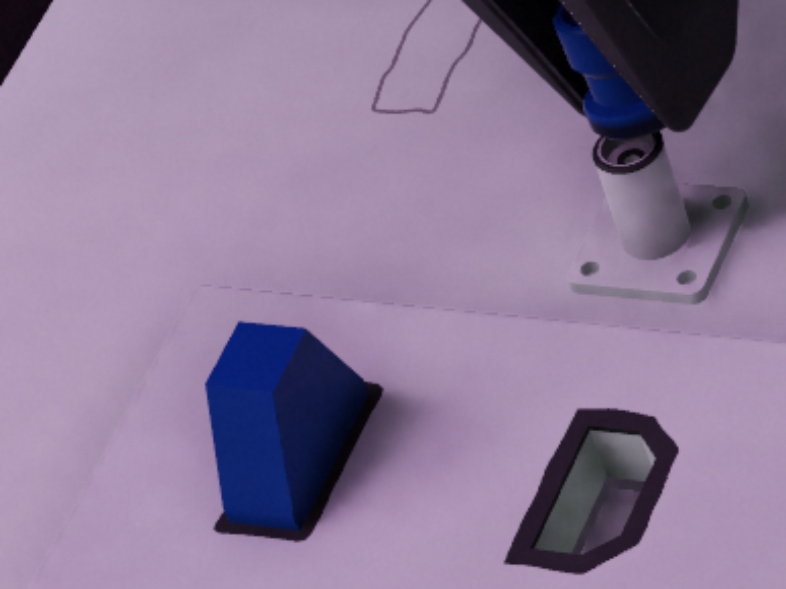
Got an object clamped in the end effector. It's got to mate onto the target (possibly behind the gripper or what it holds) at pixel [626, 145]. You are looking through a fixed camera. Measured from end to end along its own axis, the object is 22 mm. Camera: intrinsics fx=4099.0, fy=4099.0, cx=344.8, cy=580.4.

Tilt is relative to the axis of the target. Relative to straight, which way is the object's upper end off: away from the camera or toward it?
Its upper end is off away from the camera.

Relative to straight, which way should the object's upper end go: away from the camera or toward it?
Its upper end should go toward the camera.

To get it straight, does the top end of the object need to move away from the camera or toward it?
Toward

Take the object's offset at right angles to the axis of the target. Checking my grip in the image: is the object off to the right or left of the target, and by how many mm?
Right, 3.5 mm

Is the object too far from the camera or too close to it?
Too far from the camera, by 2.2 mm.

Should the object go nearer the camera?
Yes

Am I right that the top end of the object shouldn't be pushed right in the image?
No

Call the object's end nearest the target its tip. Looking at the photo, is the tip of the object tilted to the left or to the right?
To the right.
